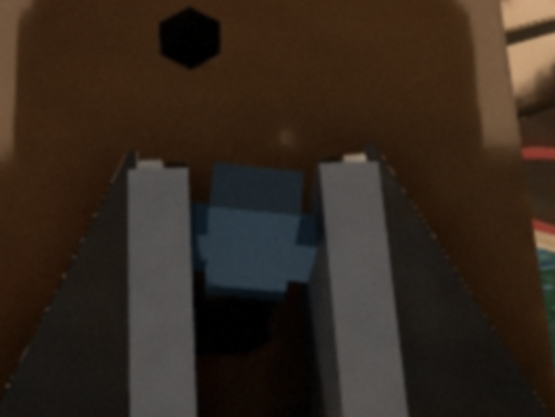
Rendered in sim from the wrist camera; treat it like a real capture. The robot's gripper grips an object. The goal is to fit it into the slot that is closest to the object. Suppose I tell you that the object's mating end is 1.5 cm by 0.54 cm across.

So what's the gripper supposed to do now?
Tilt the object's back end 5° toward the bottom of the picture, pivoting on its leading end. Twist it 8° anticlockwise, as seen from its back end. Move the object 5.7 mm to the left and 2.6 mm toward the bottom of the picture. Then slide it straight in.
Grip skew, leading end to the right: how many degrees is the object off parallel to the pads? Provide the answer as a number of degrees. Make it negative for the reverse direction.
0
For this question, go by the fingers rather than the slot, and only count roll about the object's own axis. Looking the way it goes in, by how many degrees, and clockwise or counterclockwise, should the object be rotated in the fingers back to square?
It should be rotated 9° counterclockwise back to square.
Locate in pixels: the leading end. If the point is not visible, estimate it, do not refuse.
(246, 275)
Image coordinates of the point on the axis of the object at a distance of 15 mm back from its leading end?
(253, 222)
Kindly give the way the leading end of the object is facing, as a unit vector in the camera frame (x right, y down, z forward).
[-0.07, 0.53, 0.85]
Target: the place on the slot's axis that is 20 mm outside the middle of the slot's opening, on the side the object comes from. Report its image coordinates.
(196, 267)
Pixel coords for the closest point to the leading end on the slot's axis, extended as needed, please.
(196, 297)
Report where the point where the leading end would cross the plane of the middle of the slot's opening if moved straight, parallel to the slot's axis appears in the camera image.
(244, 295)
